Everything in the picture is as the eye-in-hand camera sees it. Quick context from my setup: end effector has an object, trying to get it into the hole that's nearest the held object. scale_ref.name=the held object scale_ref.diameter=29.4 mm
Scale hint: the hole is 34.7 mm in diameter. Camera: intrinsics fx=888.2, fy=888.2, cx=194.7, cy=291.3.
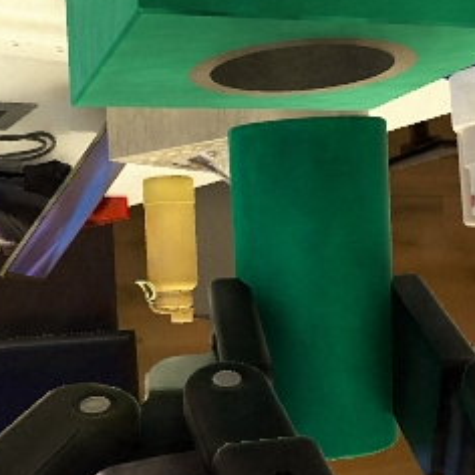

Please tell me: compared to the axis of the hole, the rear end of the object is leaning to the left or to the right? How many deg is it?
left, 0.3 degrees
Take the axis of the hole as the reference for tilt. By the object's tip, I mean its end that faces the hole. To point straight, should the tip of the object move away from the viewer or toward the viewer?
away
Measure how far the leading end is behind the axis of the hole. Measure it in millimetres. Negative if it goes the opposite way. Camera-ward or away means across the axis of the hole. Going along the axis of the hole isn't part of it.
-3.2
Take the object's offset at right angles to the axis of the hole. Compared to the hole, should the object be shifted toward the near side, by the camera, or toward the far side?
Toward the far side, 3.2 mm.
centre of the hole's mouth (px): [301, 70]
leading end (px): [306, 124]
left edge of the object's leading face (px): [227, 129]
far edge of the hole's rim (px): [302, 90]
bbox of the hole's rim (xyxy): [209, 44, 395, 91]
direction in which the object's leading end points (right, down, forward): [-0.06, -0.99, -0.10]
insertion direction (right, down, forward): [-0.05, -1.00, 0.00]
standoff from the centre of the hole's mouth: 10.8 mm
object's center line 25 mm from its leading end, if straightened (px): [312, 258]
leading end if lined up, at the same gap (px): [304, 127]
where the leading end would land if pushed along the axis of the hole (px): [303, 66]
